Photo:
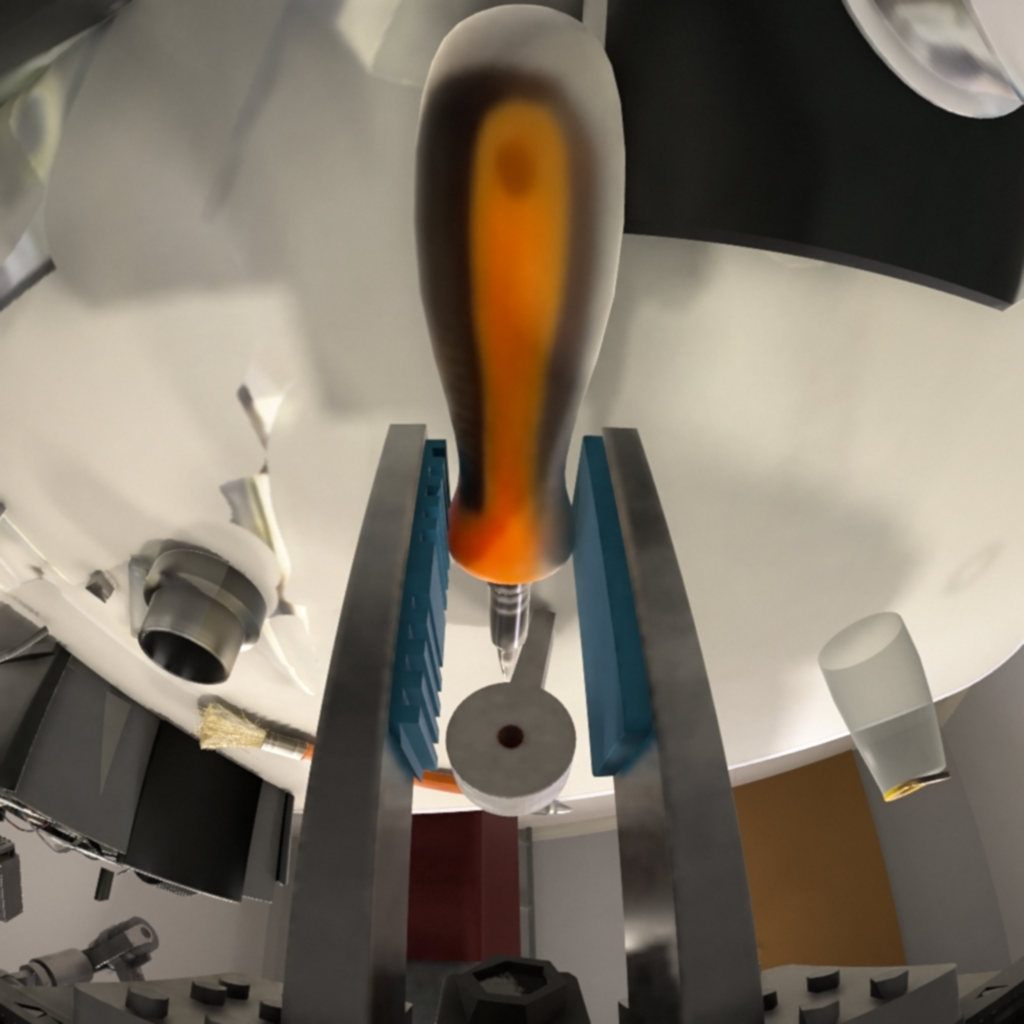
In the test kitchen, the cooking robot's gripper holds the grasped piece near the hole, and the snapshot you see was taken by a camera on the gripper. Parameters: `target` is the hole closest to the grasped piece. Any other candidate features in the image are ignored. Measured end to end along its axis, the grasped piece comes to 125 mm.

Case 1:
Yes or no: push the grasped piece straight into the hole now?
No. Swing the grasped piece's tail end 3° to the near side, pivoting on its leading end. Then slide it straight in.
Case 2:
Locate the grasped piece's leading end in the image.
(507, 678)
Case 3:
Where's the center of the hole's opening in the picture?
(510, 736)
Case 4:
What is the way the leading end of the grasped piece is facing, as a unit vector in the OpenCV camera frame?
[-0.02, 0.77, 0.64]
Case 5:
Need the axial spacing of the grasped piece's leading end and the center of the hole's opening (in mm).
35.0 mm
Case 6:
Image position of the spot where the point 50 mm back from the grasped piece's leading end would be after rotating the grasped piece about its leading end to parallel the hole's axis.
(501, 526)
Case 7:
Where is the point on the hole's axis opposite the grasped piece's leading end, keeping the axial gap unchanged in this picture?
(508, 678)
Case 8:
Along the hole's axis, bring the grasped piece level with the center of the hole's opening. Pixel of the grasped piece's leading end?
(509, 736)
